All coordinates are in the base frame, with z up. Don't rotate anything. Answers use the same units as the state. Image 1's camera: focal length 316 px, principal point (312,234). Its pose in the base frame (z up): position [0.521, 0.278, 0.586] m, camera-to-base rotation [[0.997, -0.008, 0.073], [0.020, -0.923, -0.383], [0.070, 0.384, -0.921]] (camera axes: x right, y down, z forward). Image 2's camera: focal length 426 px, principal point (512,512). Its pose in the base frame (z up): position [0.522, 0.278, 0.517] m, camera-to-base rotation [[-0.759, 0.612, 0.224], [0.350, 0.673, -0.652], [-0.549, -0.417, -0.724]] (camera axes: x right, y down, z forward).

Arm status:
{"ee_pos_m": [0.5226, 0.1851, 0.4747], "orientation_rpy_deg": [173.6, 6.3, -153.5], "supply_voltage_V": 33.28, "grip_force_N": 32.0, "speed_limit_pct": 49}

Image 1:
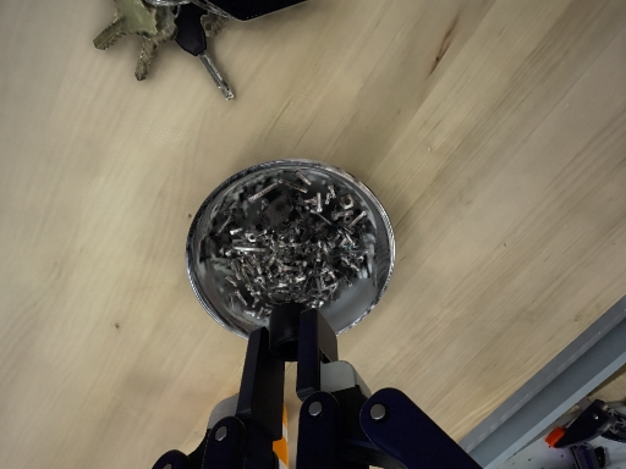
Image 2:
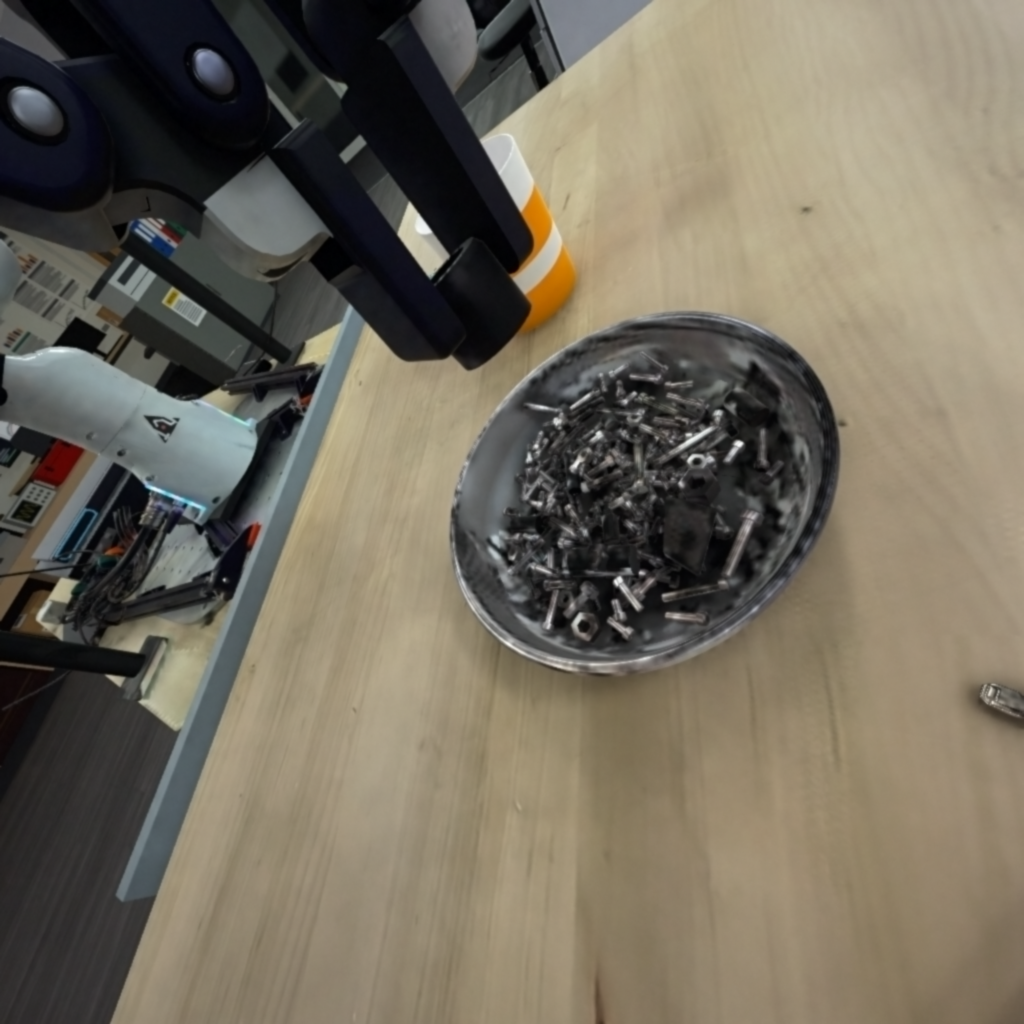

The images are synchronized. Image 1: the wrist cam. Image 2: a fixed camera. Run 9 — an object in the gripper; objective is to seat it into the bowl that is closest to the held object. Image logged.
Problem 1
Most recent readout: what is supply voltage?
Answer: 33.28 V

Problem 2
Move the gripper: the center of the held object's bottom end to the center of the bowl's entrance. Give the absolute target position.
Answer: [0.5240, 0.1718, 0.4011]
